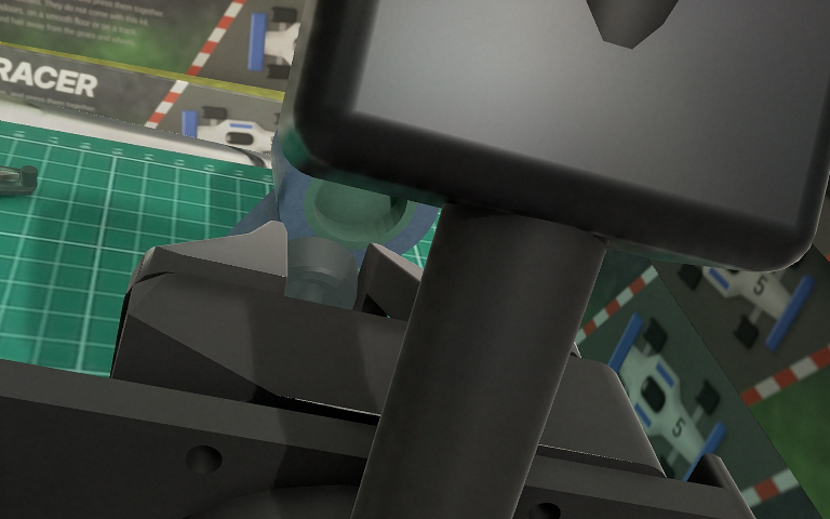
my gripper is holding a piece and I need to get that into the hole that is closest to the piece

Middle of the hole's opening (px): (361, 203)
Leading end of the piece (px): (313, 268)
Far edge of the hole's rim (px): (368, 240)
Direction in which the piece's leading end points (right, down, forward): [-0.02, -0.69, 0.73]

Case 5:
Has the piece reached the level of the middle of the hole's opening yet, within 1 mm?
No
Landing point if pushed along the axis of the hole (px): (304, 216)
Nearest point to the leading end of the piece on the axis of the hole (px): (374, 253)

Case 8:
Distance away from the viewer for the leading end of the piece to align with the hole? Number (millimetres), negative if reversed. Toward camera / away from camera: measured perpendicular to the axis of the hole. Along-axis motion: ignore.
-0.4

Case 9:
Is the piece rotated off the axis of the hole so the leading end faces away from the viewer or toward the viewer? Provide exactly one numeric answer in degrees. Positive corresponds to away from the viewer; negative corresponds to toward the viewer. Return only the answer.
-4

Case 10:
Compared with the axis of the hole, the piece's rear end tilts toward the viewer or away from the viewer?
Away

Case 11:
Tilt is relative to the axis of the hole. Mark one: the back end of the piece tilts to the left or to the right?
left

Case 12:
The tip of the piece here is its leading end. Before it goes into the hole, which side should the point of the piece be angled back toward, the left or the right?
It should be angled back toward the left.
